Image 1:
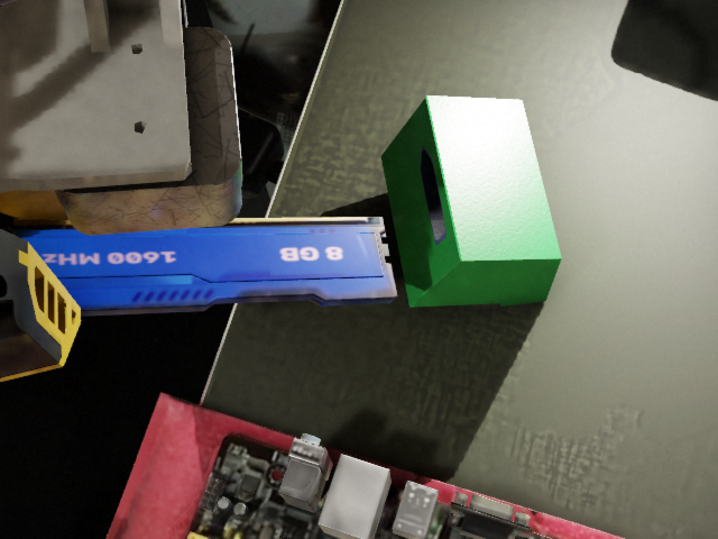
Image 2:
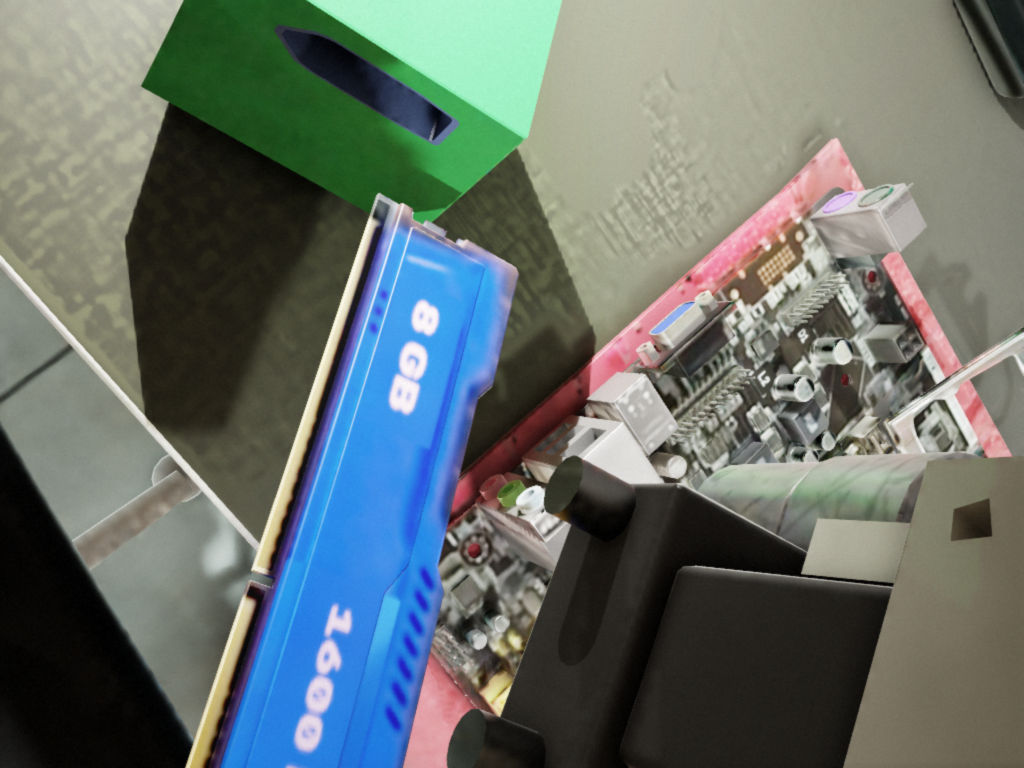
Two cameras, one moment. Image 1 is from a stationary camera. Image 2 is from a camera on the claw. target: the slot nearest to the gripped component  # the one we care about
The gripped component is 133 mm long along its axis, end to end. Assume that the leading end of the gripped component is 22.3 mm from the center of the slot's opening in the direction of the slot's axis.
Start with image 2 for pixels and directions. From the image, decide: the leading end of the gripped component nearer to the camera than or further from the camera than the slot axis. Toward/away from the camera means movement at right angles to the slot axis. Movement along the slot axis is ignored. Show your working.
Image 2: leading end at (447, 234), slot at (366, 83)
Image 1: leading end at (389, 258), slot at (431, 193)
Let g be the gap along the axis, d the offset away from image 2's camera, and s the offset to the right in image 2
s ≈ 24.6 mm
In image 2 it looks 21.1 mm out along the axis: 0.74 g + 0.67 d - 0.05 s = 21.1
In image 1 it looks 23.9 mm across the axis (down is positive): 0.69 d + 0.73 s = 23.9
Solving: g = 22.4 mm, d = 8.6 mm
Answer: further
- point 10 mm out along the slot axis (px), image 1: (408, 193)
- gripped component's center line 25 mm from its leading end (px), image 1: (325, 259)
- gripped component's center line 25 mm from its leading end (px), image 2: (418, 337)
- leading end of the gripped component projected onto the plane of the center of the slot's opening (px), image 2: (470, 151)
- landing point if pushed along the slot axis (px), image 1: (443, 257)
